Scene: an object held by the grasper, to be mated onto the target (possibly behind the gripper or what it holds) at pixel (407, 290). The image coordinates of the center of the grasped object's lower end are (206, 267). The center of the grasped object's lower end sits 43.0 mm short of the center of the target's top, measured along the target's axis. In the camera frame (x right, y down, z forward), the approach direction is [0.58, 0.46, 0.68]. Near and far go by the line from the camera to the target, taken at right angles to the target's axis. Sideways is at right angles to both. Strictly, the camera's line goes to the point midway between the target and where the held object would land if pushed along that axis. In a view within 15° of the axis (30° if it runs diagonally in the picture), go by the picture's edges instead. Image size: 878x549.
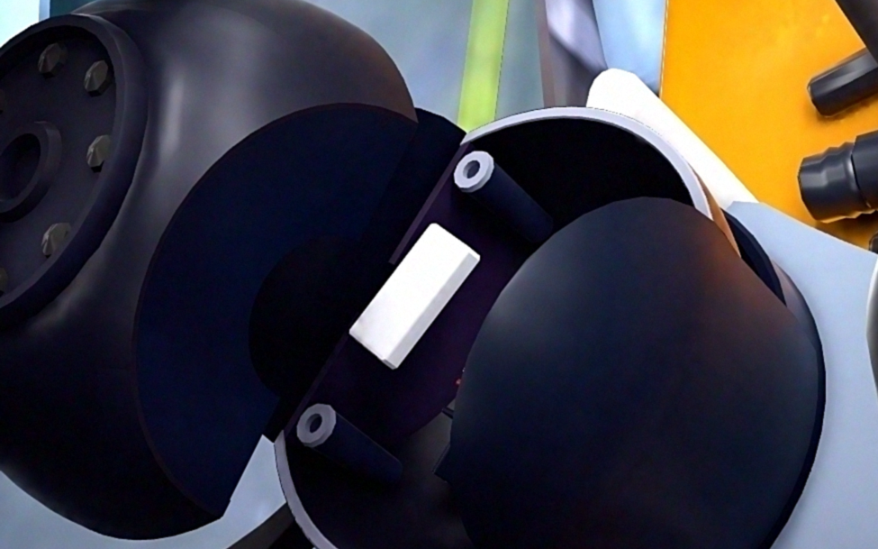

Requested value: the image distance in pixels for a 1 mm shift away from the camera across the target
3.4
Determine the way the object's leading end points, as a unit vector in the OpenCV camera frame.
[0.63, 0.37, 0.69]
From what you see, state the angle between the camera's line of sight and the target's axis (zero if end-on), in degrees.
48
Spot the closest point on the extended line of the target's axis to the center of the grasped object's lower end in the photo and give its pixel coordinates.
(268, 184)
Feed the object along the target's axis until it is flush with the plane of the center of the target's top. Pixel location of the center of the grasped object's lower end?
(349, 368)
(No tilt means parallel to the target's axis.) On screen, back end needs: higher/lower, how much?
Higher, 6°
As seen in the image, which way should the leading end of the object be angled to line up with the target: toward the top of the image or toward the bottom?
bottom
